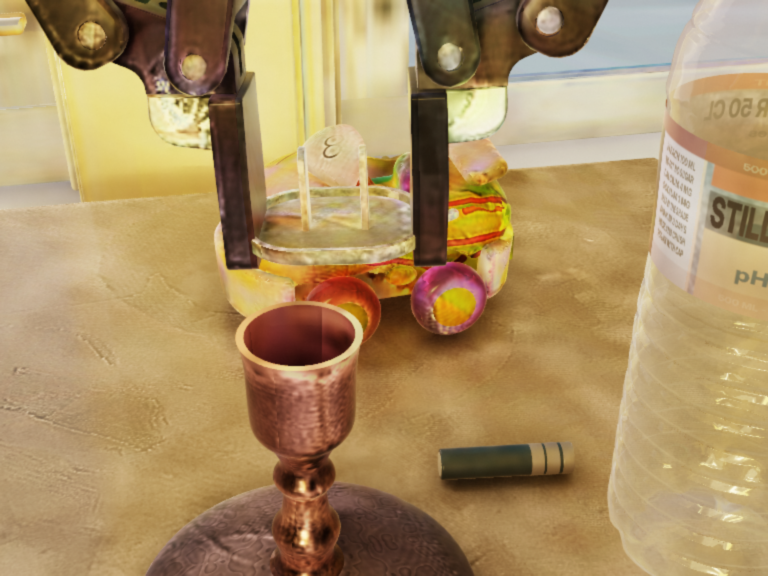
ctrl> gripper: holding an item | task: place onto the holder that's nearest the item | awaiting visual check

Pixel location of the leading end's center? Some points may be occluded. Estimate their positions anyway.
(336, 230)

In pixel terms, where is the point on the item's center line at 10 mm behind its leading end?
(334, 187)

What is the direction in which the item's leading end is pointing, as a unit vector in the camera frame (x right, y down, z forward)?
[0.03, 0.88, 0.47]

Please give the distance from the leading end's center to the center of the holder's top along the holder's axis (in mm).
28.0

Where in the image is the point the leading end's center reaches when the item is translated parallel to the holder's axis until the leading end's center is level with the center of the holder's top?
(338, 339)

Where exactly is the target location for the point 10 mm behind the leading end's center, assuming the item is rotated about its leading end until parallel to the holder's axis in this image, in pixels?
(336, 188)

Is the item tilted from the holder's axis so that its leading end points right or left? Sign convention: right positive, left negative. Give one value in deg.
2.4

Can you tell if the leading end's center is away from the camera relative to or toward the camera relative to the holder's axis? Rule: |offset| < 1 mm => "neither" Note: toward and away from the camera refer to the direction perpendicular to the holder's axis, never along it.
toward

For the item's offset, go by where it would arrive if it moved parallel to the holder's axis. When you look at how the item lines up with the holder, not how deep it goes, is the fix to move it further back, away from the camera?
Yes

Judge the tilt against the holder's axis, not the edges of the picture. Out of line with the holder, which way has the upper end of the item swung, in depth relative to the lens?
Away from the lens

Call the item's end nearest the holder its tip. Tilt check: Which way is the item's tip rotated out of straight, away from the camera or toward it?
The tip is rotated 2.7° toward the camera.
